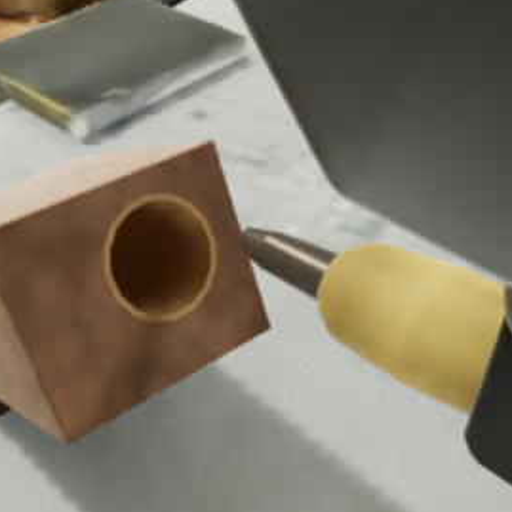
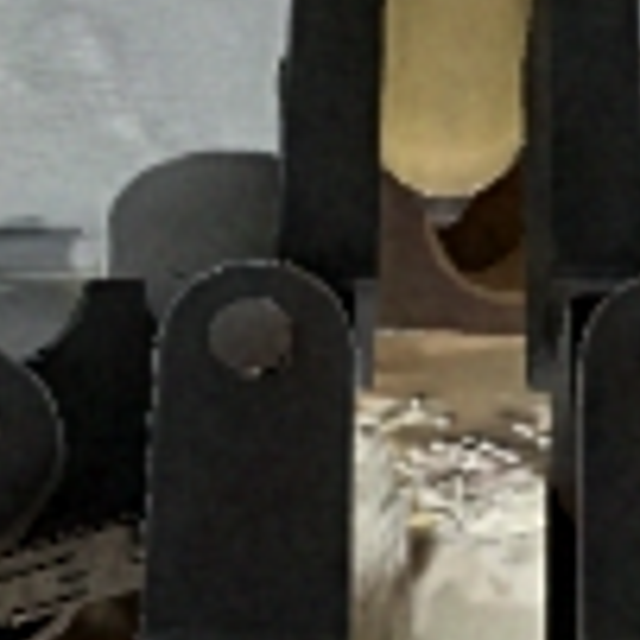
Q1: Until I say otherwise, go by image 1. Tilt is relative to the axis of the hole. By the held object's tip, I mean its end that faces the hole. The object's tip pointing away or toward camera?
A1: toward
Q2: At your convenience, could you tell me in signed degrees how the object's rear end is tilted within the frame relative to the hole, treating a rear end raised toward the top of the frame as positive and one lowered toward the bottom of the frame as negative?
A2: -17°
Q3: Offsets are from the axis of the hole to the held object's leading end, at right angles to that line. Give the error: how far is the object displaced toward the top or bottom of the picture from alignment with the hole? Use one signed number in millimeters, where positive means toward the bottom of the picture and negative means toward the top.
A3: -3.9 mm
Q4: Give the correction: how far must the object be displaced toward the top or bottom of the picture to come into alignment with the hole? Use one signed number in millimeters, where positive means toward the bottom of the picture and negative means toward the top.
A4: +3.9 mm
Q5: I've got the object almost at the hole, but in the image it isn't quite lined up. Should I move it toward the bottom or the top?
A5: bottom
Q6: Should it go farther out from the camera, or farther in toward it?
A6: Farther in toward the camera, 7.9 mm.
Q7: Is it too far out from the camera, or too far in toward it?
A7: Too far out from the camera, 7.9 mm.
